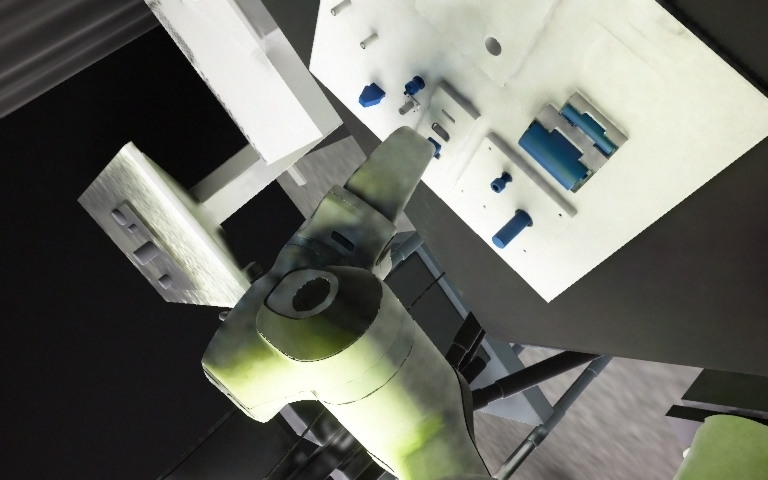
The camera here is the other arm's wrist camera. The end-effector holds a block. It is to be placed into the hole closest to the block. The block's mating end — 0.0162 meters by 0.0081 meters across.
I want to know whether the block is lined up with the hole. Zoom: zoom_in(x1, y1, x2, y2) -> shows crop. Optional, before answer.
zoom_in(390, 90, 490, 190)
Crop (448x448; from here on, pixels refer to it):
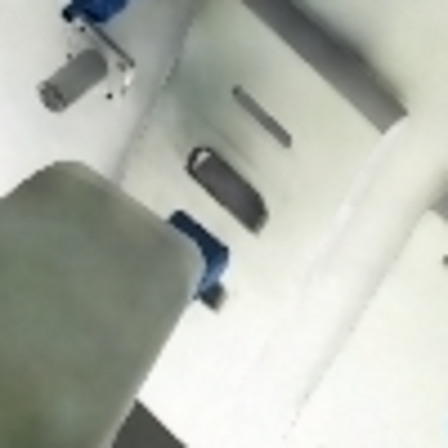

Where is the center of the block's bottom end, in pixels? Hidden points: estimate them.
(201, 239)

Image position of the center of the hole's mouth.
(228, 188)

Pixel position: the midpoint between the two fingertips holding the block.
(149, 271)

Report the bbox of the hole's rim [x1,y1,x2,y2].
[191, 151, 263, 228]

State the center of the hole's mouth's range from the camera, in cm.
73.9 cm

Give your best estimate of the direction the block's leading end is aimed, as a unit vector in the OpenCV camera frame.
[0.68, -0.61, 0.41]

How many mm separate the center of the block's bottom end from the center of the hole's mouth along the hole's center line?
13.5 mm

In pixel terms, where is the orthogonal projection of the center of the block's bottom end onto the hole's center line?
(188, 222)

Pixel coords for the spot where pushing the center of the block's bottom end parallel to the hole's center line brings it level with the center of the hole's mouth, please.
(242, 205)

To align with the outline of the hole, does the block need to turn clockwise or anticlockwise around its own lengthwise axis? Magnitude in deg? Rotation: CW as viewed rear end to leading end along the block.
6° clockwise

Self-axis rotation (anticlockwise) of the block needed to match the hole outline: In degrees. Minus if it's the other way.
-6
